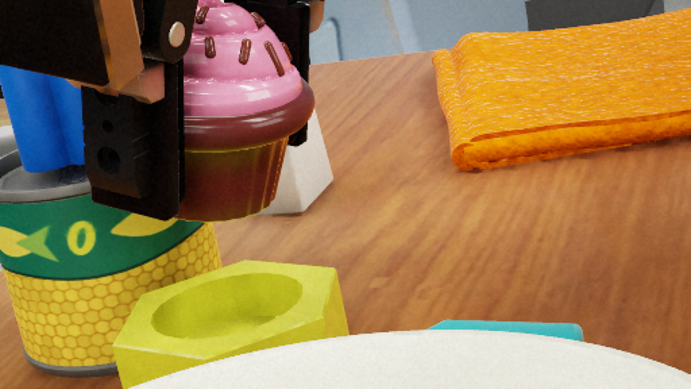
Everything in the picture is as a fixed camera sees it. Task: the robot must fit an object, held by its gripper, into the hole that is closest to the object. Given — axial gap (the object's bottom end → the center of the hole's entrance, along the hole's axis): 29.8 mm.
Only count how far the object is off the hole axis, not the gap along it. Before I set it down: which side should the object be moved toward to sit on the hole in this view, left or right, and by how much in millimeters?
Left, 1.8 millimeters

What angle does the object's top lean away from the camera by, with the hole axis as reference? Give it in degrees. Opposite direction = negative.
-6

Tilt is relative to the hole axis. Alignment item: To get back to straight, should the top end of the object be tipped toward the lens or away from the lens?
The top end should be tipped 6° away from the lens.

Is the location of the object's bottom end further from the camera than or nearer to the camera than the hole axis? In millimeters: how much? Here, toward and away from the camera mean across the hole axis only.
1.3 mm nearer

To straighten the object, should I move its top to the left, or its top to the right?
Top to the left
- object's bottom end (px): [209, 197]
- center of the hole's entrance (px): [227, 304]
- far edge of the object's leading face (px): [205, 172]
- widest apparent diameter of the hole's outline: 155 px
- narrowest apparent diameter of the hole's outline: 57 px
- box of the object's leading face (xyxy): [143, 172, 275, 223]
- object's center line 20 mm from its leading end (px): [209, 122]
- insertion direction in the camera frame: [0.18, 0.93, 0.31]
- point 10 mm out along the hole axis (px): [218, 269]
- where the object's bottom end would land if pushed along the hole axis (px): [234, 304]
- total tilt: 13°
